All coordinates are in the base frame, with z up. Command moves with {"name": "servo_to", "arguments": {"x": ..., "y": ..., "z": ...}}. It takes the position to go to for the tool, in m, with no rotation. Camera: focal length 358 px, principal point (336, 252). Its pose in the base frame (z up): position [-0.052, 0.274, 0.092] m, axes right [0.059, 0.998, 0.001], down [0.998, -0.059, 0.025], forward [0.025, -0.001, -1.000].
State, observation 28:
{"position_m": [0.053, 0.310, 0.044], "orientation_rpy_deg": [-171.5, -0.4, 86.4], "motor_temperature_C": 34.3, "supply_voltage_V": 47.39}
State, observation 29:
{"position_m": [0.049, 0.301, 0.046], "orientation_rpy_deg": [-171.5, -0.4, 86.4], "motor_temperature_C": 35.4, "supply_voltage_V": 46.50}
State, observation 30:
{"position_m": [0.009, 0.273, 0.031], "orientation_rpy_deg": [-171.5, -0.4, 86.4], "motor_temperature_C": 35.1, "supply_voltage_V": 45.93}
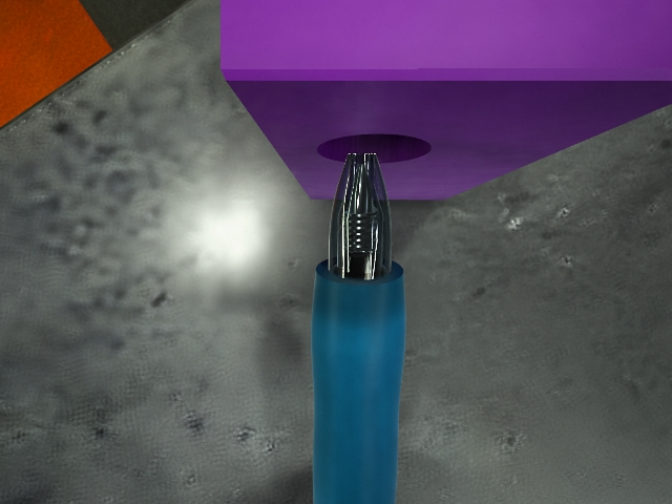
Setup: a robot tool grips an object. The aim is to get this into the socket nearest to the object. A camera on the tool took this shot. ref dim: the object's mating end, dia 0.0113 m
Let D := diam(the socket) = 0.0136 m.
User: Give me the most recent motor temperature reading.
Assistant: 35.1 C
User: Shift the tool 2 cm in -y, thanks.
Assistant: {"name": "servo_to", "arguments": {"x": 0.009, "y": 0.253, "z": 0.031}}
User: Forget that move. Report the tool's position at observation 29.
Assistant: [0.049, 0.301, 0.046]
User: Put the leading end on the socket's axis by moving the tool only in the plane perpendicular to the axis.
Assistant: {"name": "servo_to", "arguments": {"x": 0.009, "y": 0.275, "z": 0.024}}
